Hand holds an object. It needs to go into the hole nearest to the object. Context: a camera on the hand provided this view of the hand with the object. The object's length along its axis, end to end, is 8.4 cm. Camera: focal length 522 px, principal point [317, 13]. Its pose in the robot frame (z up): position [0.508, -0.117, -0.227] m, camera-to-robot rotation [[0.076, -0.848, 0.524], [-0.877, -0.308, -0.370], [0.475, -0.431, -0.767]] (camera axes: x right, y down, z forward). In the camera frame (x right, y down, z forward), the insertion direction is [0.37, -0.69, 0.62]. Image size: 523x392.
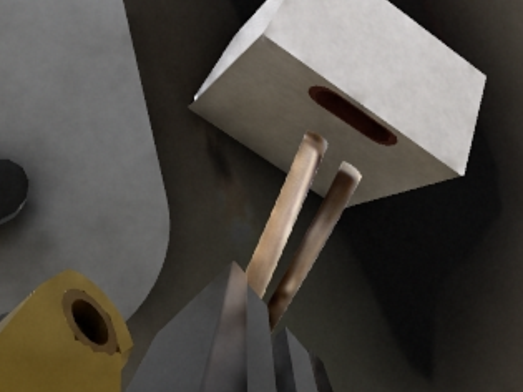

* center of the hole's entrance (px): [352, 116]
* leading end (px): [335, 151]
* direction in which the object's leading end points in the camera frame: [0.39, -0.57, 0.72]

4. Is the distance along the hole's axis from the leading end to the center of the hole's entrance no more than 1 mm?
no
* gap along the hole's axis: 12.3 mm
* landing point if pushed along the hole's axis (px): [348, 118]
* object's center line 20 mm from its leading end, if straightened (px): [309, 214]

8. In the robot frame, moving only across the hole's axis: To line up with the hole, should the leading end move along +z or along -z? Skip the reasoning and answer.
+z

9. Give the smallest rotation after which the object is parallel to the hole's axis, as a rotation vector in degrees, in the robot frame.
[-2, -7, 6]

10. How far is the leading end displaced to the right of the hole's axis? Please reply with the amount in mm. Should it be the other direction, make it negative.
-0.9

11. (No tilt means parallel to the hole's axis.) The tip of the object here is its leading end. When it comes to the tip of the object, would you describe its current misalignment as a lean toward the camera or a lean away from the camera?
Away

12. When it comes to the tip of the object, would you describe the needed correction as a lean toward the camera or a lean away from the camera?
Toward
